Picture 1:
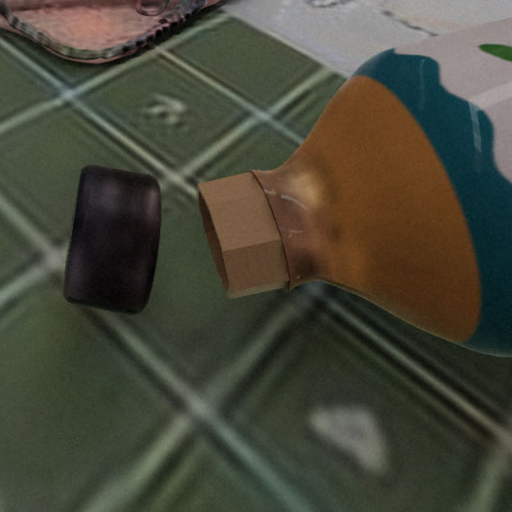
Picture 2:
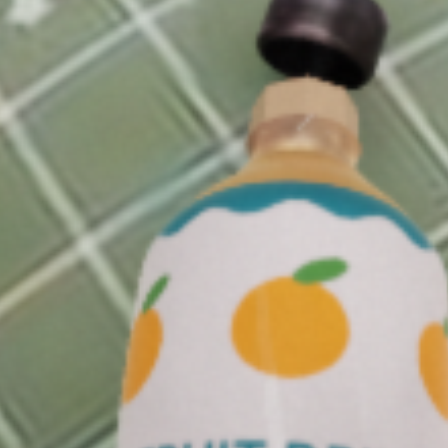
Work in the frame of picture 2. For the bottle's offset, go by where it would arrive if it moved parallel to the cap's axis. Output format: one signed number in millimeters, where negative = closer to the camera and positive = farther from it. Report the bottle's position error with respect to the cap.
-3
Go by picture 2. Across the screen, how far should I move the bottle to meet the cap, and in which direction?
2 mm to the left
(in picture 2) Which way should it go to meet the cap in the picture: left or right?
Left
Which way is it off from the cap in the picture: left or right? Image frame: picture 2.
Right
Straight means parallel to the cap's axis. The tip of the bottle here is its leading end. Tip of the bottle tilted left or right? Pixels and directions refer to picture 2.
Left
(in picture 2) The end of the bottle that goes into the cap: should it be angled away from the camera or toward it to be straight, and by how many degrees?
Toward the camera, 20°
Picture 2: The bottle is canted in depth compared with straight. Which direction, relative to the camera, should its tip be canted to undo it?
Toward the camera
